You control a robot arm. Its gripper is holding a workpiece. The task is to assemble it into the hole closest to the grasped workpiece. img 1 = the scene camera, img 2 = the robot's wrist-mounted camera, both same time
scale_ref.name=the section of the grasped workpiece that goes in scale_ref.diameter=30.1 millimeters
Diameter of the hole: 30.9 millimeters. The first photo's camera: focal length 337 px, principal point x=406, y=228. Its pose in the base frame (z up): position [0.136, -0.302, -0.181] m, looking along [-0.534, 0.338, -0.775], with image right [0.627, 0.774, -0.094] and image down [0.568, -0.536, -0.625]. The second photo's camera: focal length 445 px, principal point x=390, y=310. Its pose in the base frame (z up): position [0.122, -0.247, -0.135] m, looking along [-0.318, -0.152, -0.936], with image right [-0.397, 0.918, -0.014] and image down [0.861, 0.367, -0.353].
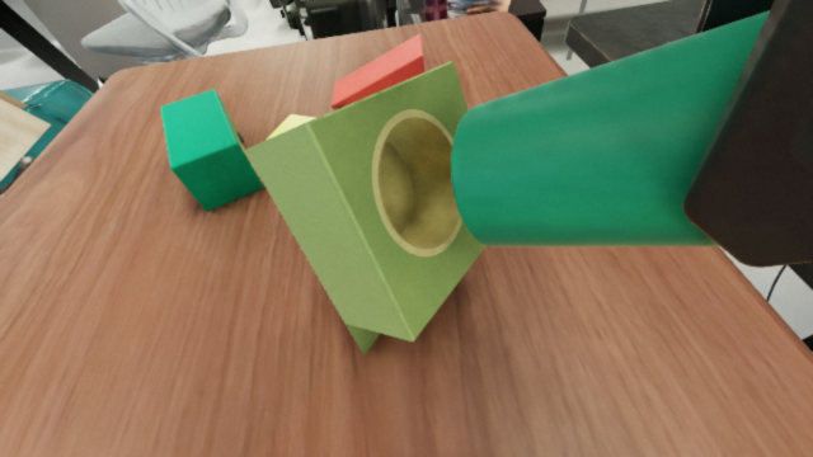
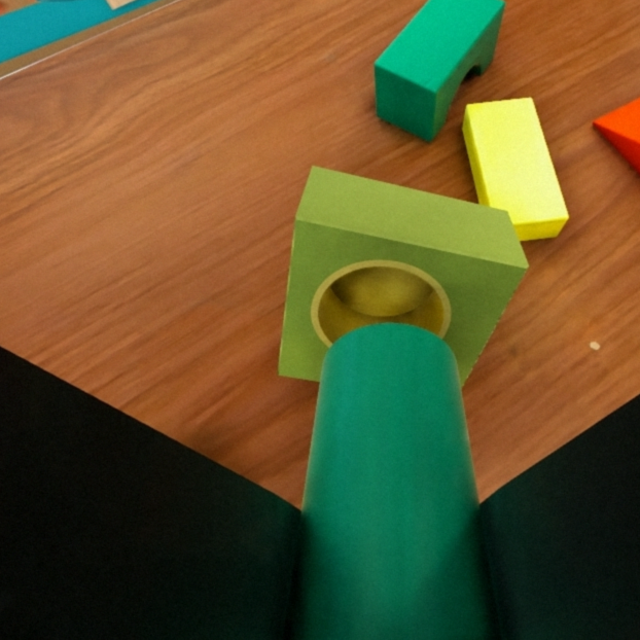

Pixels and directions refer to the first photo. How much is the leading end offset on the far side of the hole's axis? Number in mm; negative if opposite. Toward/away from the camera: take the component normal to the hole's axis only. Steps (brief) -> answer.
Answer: The first photo: leading end at x=488, y=177, hole at x=426, y=184
The second photo: leading end at x=389, y=369, hole at x=381, y=318
Let g be the gap along the axis, d the offset away from the first photo's camera, and s the offset downward in the first photo
s ≈ 0.5 mm
In the first photo it looks 13.3 mm out along the axis: 0.78 g + 0.63 d = 13.3
In the second photo it looks 2.4 mm across the axis (right is positive): 0.84 d - 0.54 s = 2.4
Solving: g = 14.5 mm, d = 3.2 mm
So: +3.2
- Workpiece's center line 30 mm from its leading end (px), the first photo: x=664, y=153
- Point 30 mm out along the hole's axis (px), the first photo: x=558, y=164
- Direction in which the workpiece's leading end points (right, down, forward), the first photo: [-0.74, 0.02, 0.67]
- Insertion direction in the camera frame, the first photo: [-0.73, 0.02, 0.68]
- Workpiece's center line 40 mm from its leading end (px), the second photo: x=390, y=565
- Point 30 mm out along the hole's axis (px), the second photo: x=377, y=422
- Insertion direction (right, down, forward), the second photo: [0.01, -0.66, 0.75]
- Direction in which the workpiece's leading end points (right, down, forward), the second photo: [0.00, -0.67, 0.74]
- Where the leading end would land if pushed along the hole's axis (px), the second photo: x=390, y=324
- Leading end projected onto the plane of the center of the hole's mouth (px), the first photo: x=434, y=184
